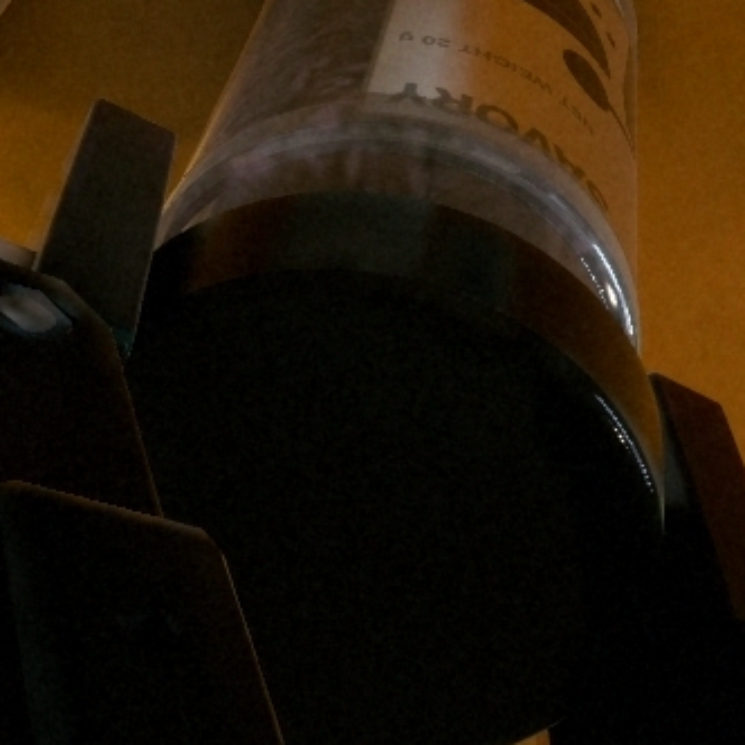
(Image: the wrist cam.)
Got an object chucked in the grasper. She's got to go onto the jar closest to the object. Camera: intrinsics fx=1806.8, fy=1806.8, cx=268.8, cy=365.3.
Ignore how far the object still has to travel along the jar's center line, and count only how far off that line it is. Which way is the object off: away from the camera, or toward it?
toward
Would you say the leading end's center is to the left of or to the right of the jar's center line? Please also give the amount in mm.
0 mm
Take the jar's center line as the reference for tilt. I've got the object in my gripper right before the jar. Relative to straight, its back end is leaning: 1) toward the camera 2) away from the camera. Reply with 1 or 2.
2
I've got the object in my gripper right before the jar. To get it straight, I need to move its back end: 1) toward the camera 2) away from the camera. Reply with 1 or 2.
1
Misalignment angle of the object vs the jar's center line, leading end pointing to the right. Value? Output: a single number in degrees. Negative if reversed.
-1
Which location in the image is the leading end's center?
(360, 450)
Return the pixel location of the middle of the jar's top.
(374, 369)
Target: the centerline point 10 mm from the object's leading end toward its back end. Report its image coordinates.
(344, 532)
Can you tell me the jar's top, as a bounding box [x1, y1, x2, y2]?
[121, 131, 636, 573]
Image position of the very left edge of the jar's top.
(122, 311)
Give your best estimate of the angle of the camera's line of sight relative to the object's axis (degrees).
37 degrees
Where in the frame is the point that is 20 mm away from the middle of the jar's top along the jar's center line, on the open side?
(342, 508)
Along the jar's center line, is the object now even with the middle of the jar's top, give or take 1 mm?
no
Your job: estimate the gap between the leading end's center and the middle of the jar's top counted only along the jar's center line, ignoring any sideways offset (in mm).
15 mm
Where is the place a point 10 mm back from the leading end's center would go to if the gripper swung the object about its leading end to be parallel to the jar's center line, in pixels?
(342, 528)
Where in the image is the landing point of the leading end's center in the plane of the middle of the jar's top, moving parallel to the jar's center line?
(383, 350)
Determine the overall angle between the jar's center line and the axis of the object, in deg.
2 degrees
